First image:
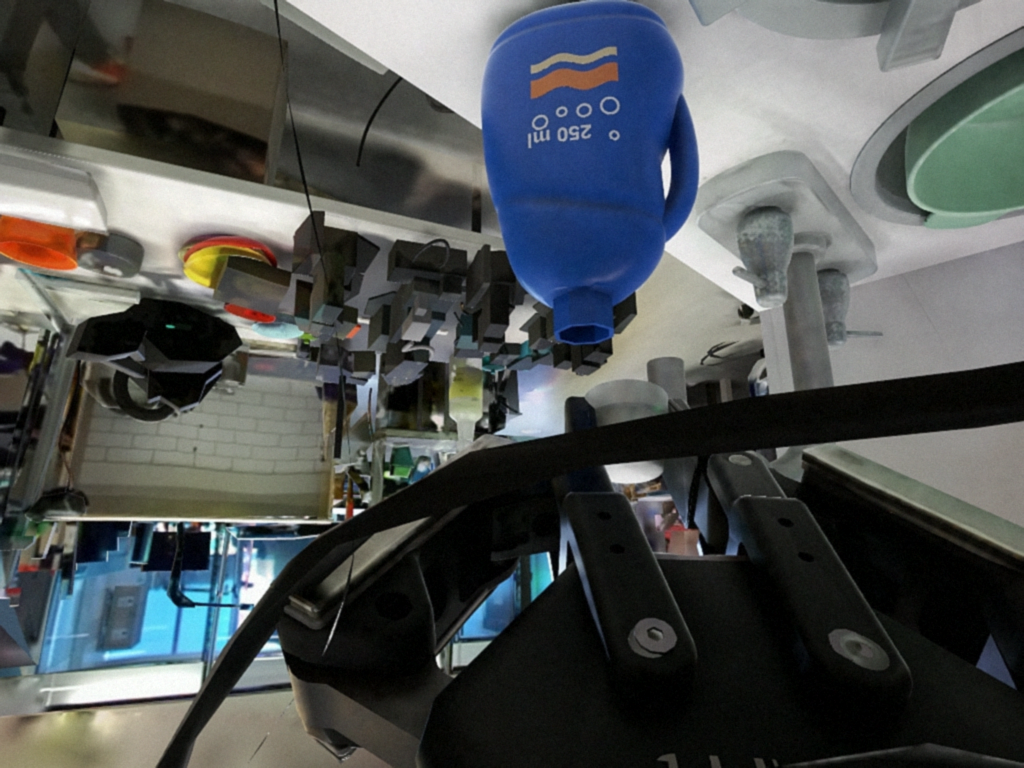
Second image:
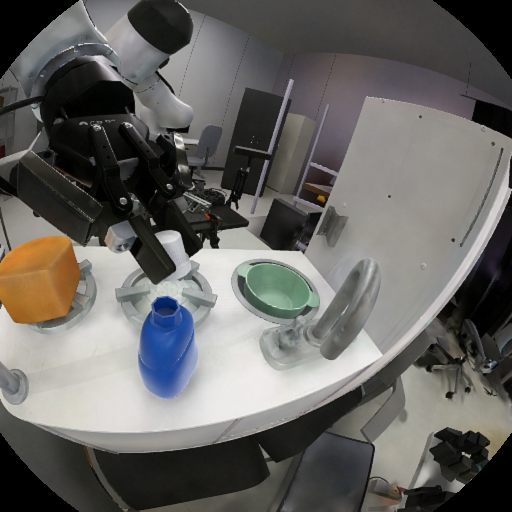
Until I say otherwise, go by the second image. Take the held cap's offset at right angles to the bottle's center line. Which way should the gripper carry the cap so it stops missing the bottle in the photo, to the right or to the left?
It should carry it to the left.

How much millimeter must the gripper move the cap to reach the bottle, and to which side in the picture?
4.0 mm to the left

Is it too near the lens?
No

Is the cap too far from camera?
Yes

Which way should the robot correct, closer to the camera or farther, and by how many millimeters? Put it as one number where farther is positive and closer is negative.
-11.2 mm

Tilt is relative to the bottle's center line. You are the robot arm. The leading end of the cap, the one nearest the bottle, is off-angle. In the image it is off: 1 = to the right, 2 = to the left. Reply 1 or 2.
1

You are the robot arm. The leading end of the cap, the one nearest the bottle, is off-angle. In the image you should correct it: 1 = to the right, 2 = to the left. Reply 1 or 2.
2

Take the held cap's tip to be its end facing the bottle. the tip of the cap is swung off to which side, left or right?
right

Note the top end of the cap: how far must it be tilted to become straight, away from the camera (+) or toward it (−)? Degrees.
-8°

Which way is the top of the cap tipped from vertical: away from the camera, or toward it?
away

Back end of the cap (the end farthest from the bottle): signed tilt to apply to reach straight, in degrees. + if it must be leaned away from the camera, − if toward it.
-8°
